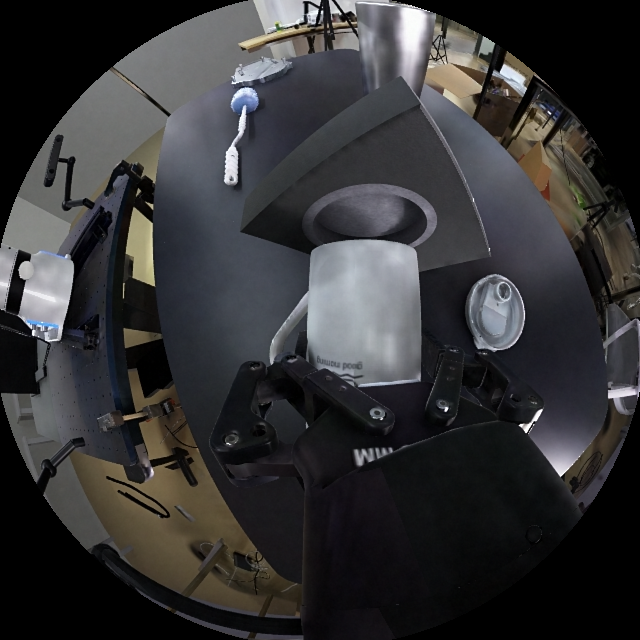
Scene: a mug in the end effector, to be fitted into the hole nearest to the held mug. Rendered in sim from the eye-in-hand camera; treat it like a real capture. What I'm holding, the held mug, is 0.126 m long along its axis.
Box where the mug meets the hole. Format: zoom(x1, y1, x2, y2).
zoom(190, 90, 520, 420)
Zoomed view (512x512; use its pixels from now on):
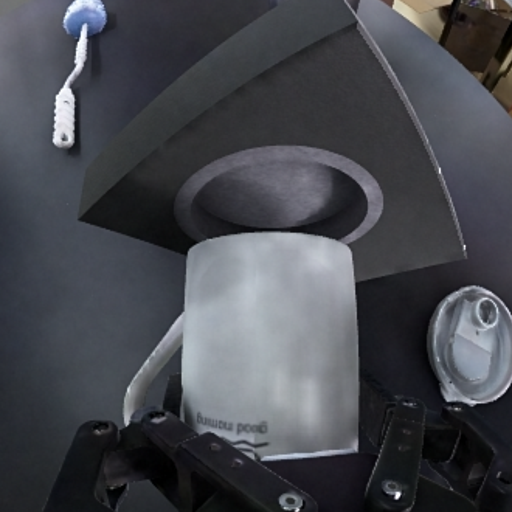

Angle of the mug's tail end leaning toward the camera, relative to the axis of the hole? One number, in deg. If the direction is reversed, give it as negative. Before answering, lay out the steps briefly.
If it were straight, the mug would be seen about 65° from end-on
It's seen about 79° from end-on
Its tail end leans 79 - 65 = 14° away from the camera, so its leading end points toward the camera
Answer: -14

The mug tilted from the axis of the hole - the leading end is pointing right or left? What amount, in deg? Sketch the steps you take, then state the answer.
Leading end at (270, 250)
50 mm back along its center line: (271, 365)
If it were straight, that would be at (276, 365)
The difference has a component of 5.1 px left
At about 2.38 px/mm, that's 5.1 / 2.38 = 2.1 mm
Its tail end leans asin(2.1 / 50) = 2° that way, so its leading end points right
Answer: 2 degrees right

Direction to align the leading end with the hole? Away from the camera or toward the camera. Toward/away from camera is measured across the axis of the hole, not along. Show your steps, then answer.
Leading end at (270, 250), hole at (280, 215)
Gap along the axis ≈ 9.9 mm
Pushed straight in, it lands at (268, 230)
Its miss has a component of 13.4 px away from the camera
Scale that way ≈ 1.13 px/mm
Offset = 13.4 / 1.13 = 11.9 mm
Answer: Toward

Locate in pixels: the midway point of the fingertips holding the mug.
(266, 380)

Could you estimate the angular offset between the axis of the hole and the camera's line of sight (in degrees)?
59

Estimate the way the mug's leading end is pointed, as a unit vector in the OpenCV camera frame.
[-0.02, -0.99, -0.12]

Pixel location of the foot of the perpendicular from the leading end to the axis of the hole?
(283, 236)
